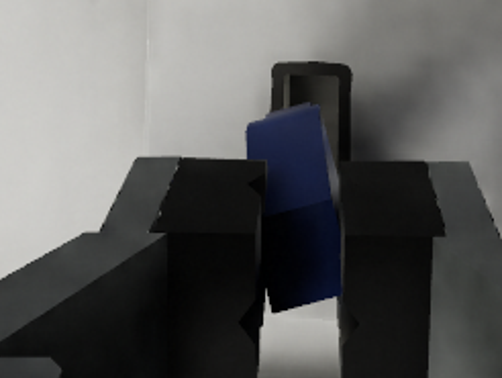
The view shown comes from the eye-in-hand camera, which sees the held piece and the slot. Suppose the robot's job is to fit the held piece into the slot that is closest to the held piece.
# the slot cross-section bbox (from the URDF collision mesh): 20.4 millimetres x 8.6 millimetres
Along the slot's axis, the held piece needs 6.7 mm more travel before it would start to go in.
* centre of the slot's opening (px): (309, 143)
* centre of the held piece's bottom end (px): (305, 172)
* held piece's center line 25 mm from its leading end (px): (302, 248)
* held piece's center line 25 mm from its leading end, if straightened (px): (287, 249)
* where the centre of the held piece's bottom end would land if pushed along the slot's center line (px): (308, 158)
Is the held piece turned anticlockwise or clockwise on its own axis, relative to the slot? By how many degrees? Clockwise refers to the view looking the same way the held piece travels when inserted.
anticlockwise, 16°
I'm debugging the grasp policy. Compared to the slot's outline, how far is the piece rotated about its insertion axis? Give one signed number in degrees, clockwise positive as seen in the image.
-16°
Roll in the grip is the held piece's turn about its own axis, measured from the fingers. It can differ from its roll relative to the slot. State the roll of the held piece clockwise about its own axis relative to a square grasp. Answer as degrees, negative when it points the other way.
-16
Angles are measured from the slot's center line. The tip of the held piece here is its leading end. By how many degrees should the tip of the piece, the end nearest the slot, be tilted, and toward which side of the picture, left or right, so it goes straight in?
3° to the right
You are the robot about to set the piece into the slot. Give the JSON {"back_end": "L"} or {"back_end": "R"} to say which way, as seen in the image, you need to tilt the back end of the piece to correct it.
{"back_end": "L"}
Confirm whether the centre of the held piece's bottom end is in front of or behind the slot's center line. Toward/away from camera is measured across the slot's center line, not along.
behind
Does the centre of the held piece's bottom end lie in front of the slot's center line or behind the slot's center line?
behind
